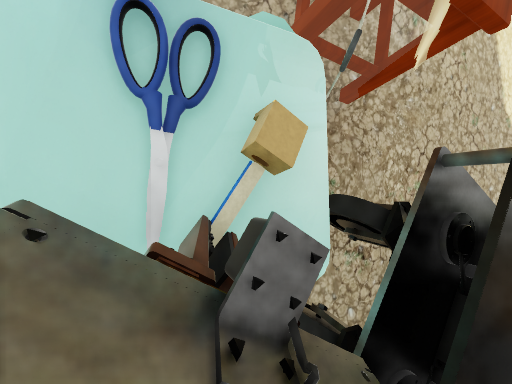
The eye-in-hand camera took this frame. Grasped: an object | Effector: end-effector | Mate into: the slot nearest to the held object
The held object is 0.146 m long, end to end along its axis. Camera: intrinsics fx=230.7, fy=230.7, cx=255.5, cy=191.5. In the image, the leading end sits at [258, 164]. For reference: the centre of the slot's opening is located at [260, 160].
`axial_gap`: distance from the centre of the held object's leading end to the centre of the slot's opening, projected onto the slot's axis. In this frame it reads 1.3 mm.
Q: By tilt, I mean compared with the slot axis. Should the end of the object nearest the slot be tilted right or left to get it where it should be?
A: left

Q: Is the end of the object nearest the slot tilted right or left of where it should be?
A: right

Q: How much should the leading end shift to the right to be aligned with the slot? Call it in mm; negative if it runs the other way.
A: 0.2

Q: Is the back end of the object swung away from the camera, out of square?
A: Yes

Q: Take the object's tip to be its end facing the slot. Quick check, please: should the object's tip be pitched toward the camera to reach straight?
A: No

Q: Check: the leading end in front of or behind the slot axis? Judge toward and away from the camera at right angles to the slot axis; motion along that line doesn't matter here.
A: Behind

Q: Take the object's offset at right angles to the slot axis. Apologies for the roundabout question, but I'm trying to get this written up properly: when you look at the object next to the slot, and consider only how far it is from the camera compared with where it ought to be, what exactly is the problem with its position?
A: It's too far from the camera

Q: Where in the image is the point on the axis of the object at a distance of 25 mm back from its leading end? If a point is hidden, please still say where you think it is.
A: [239, 193]

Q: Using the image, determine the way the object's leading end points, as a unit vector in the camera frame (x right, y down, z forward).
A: [0.53, -0.84, 0.12]

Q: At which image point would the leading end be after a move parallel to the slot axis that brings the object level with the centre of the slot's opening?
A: [259, 162]

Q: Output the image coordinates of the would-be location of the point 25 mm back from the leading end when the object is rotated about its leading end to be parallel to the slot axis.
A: [244, 194]

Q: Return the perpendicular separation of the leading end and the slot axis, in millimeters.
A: 3.4 mm
